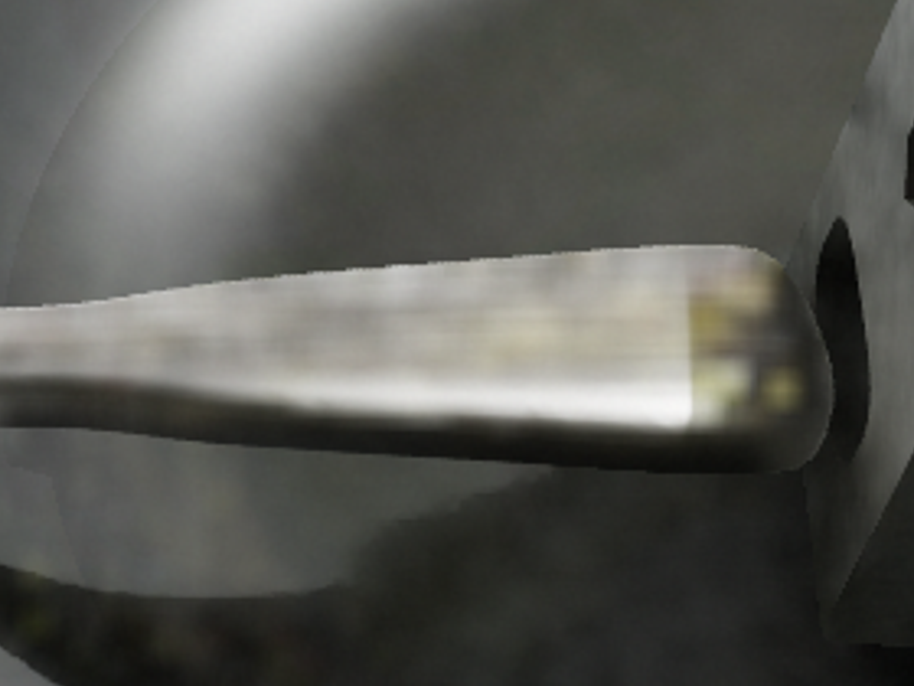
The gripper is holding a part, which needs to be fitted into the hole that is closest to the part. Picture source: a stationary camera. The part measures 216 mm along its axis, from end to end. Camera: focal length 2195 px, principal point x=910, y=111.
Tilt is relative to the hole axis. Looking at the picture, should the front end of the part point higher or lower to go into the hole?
lower
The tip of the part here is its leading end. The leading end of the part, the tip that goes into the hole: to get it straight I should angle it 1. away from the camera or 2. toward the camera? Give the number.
2
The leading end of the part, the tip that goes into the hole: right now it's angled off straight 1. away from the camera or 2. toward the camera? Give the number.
1
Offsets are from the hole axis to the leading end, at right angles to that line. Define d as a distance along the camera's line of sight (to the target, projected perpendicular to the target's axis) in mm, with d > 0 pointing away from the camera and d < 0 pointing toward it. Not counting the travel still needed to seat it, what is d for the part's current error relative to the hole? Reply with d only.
1.6
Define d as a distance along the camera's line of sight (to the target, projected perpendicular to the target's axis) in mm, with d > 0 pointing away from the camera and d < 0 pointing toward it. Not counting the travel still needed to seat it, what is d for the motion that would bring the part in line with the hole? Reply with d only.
-1.6
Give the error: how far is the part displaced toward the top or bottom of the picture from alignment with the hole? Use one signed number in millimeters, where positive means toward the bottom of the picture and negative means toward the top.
+1.7 mm
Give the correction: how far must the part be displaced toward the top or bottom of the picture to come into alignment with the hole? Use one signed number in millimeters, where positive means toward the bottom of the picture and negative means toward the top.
-1.7 mm
